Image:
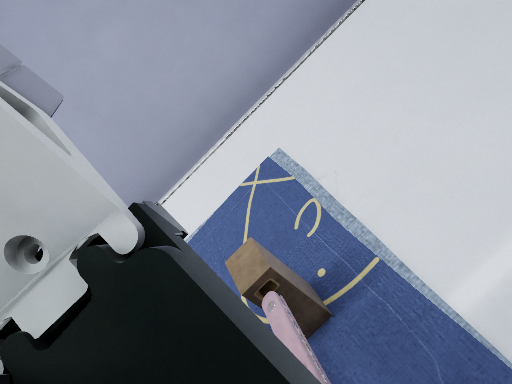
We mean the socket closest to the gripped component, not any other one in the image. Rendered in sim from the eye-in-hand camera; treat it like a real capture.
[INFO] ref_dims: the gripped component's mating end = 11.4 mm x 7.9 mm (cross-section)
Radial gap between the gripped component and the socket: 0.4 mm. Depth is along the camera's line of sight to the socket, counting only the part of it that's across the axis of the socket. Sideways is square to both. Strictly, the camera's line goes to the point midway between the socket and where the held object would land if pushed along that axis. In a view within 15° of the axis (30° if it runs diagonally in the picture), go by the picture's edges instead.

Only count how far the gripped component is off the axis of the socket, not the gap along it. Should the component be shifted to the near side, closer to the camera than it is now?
No
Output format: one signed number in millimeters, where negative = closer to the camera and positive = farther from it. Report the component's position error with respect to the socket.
-1.6
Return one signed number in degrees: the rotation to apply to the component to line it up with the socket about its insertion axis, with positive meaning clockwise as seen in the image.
8
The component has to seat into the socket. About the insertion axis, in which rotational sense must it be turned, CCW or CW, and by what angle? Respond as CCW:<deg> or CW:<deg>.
CW:8
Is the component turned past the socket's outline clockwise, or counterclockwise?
counterclockwise
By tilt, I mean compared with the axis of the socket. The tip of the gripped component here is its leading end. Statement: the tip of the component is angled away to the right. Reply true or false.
true
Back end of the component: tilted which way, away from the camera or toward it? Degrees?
Toward the camera, 8°
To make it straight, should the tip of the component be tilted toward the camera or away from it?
The tip should be tilted 8° toward the camera.
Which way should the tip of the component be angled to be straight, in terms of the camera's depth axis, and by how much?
Toward the camera, 8°
